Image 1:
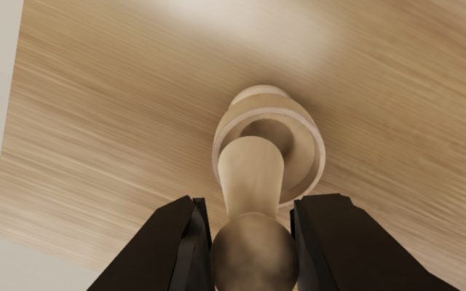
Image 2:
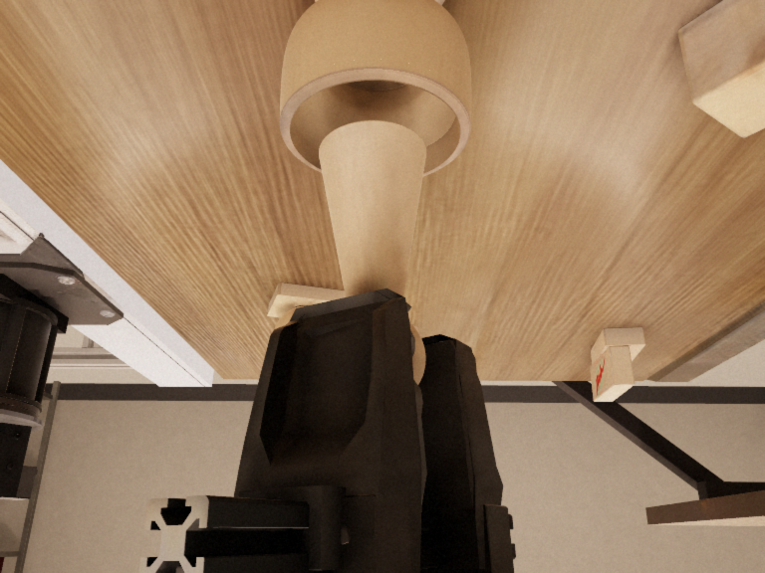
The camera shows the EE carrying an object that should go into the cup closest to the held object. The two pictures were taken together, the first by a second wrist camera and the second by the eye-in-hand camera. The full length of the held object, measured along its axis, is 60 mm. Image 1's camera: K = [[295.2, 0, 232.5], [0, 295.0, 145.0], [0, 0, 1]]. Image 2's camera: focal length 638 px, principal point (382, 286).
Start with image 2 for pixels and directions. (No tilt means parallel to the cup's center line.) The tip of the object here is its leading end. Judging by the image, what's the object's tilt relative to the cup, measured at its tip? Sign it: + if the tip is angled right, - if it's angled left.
-2°

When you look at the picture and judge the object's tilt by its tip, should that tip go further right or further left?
The tip should go further right.

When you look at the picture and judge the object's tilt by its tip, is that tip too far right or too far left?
The tip is too far left.

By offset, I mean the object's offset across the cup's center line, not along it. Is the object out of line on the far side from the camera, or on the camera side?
On the camera side, 8 mm.

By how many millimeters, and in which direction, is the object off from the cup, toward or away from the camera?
8 mm toward the camera
